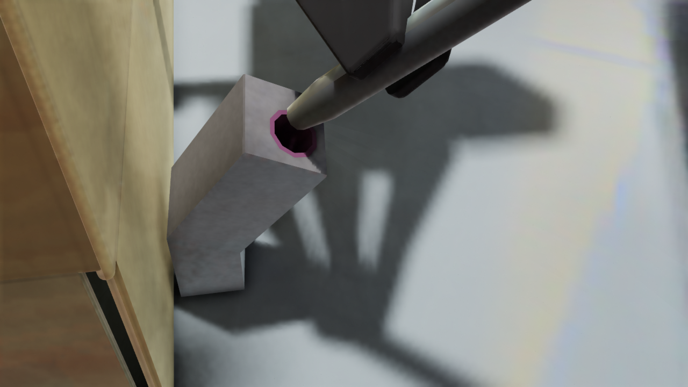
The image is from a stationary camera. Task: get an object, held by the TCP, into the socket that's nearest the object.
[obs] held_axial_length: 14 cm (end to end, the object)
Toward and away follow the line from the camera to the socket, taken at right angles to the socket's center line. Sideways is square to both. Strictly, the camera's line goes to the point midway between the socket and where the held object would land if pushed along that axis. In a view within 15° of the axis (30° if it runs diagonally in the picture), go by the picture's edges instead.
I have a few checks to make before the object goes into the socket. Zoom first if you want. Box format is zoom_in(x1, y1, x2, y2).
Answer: zoom_in(240, 40, 370, 170)
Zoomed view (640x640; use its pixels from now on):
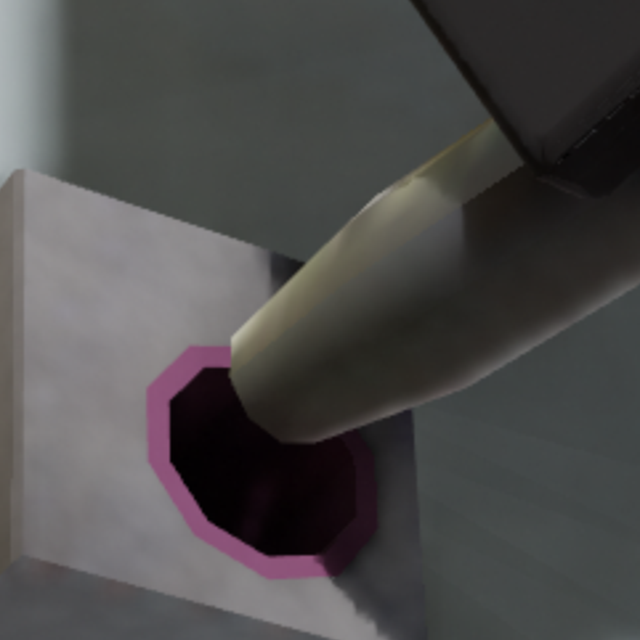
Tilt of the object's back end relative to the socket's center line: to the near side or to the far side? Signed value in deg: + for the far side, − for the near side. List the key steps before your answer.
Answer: If it were straight, the object would be seen about 46° from end-on
It's seen about 42° from end-on
Its back end leans 46 - 42 = 4° to the near side, so its leading end points to the far side
=> -4
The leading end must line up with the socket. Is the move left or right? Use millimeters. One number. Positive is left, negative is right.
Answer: -1.9
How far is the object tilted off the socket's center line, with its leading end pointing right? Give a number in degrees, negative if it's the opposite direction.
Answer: -9
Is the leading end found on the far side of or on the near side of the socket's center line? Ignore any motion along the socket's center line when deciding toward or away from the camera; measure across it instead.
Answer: far side
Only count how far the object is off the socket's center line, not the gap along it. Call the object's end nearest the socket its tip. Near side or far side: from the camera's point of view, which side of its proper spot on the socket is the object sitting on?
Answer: Far side
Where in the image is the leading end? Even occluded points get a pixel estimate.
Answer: [285, 379]
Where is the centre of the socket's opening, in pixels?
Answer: [264, 460]
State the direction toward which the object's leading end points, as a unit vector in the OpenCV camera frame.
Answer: [-0.61, 0.28, 0.74]
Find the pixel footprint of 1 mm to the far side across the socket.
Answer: 15.1
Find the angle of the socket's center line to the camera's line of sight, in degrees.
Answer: 45°
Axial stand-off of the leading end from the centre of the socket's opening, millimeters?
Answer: 2.6 mm
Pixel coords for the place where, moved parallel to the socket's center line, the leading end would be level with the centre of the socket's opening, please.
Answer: [257, 408]
